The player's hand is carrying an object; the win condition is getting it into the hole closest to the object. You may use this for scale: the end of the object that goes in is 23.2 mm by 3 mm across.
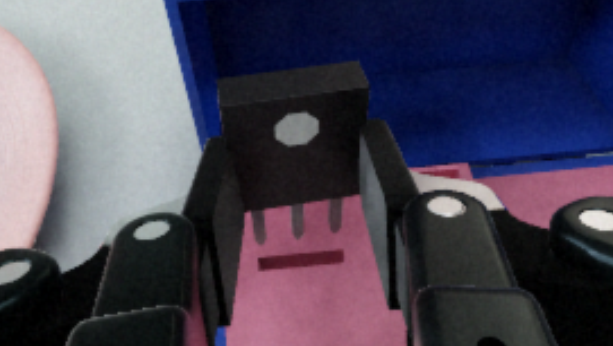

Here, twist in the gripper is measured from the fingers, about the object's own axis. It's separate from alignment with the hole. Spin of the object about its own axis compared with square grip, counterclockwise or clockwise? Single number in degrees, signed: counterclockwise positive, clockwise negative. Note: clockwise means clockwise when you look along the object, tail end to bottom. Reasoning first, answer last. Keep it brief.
Across its bottom, its midline runs from (258, 244) to (337, 231)
Square in the fingers, that would run from (257, 240) to (338, 235)
So it's rolled about 7° counterclockwise
So: 7
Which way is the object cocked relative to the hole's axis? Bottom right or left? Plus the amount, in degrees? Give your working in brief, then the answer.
Bottom at (298, 238)
50 mm back along its center line: (292, 97)
If it were straight, that would be at (290, 134)
The difference has a component of 3.8 px right
At about 5.01 px/mm, that's 3.8 / 5.01 = 0.8 mm
Its tail end leans asin(0.8 / 50) = 1° that way, so its bottom points left
So: 1 deg left
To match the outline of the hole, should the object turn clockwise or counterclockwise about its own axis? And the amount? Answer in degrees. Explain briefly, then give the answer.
Across its bottom, its midline runs from (258, 244) to (337, 231)
Matched to the hole, that would run from (257, 241) to (338, 234)
So it's rolled about 5° counterclockwise
So: 5 deg clockwise
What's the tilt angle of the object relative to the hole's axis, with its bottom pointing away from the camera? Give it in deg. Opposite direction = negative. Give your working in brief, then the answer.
If it were straight, the object would be seen about 23° from end-on
It's seen about 34° from end-on
Its tail end leans 34 - 23 = 11° farther from the camera, so its bottom points closer to the camera
So: -11
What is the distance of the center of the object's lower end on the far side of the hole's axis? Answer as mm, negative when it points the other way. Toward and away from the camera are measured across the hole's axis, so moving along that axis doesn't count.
1.2
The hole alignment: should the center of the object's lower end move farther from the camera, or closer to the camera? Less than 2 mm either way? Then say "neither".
neither
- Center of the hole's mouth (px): (301, 260)
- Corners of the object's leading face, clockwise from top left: (257, 241), (336, 228), (338, 234), (258, 247)
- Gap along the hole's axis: 13.0 mm
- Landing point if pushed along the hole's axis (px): (299, 256)
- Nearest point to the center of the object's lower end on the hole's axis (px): (300, 242)
